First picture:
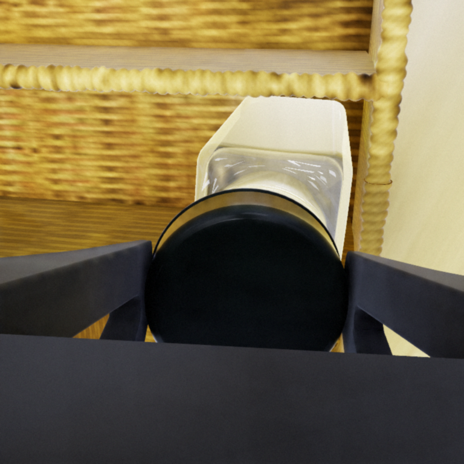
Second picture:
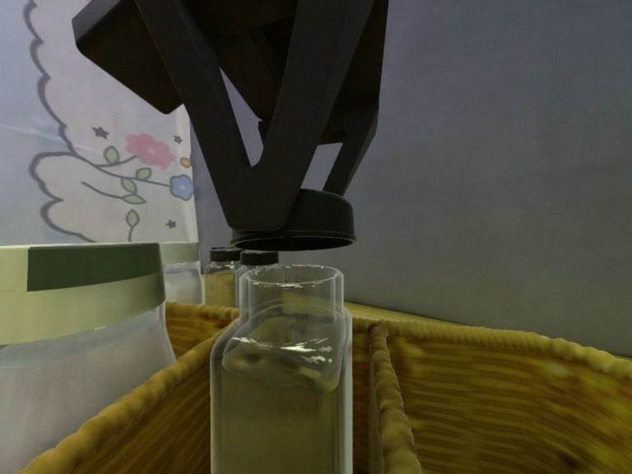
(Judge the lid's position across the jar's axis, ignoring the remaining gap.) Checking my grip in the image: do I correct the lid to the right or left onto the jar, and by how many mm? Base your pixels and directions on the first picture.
Right, 1.6 mm

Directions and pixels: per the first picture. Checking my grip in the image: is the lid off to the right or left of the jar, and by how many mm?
Left, 1.6 mm

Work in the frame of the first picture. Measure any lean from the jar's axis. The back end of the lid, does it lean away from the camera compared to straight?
No

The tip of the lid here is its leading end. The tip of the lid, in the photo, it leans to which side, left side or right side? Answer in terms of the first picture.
left

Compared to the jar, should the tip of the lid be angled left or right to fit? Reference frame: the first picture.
Right.

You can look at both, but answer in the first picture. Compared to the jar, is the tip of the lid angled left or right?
Left.

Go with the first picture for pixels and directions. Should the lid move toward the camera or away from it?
toward

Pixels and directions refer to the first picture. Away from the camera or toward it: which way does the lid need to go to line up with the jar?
toward

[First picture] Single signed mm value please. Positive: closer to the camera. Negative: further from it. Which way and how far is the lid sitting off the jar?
-2.3
